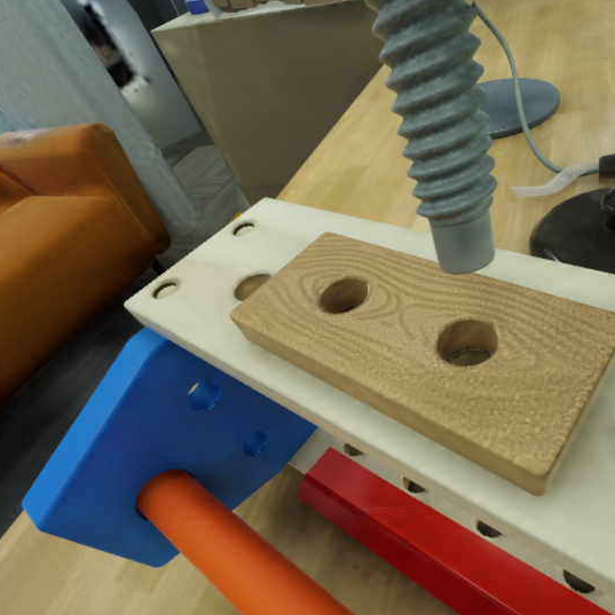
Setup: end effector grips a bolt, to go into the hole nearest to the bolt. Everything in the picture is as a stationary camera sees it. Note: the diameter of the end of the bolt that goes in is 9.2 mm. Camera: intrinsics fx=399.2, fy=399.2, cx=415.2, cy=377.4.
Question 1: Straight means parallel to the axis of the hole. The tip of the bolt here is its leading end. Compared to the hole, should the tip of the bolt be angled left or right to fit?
Left.
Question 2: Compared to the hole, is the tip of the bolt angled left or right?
Right.
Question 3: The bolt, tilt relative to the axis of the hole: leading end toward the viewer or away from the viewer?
Toward
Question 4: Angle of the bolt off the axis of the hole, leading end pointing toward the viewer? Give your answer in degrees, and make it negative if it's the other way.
12.9
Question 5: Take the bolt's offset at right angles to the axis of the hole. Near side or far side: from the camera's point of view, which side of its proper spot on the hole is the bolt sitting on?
Near side
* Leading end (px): (467, 262)
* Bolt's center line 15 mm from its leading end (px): (447, 153)
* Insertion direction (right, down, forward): [0.19, 0.60, 0.78]
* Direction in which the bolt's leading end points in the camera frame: [0.25, 0.75, 0.61]
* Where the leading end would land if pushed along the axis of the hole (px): (478, 366)
